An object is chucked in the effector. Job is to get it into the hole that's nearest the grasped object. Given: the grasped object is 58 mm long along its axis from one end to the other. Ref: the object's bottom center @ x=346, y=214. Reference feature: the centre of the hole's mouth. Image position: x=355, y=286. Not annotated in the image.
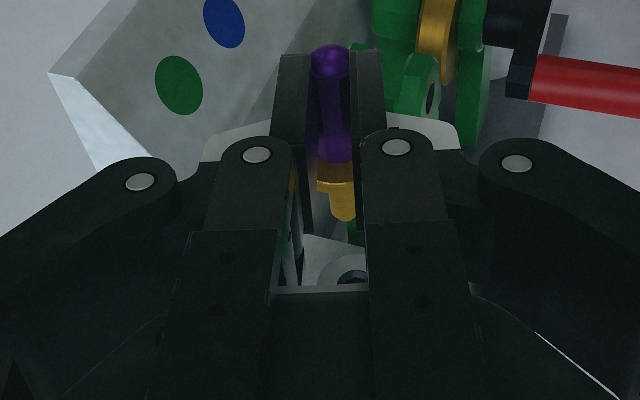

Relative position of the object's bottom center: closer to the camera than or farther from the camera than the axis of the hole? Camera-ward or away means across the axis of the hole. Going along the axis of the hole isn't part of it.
closer
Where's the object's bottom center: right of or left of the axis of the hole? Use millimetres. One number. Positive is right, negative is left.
-0.5
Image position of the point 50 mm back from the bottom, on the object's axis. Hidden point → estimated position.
x=332, y=78
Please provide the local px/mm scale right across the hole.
3.1
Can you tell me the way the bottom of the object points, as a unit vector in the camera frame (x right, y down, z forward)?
[0.09, 0.61, 0.78]
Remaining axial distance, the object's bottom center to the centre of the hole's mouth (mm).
43.1 mm
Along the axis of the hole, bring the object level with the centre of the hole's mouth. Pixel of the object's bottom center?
x=355, y=296
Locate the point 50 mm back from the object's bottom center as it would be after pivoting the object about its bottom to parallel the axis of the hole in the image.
x=330, y=76
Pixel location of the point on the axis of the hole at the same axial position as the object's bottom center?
x=346, y=203
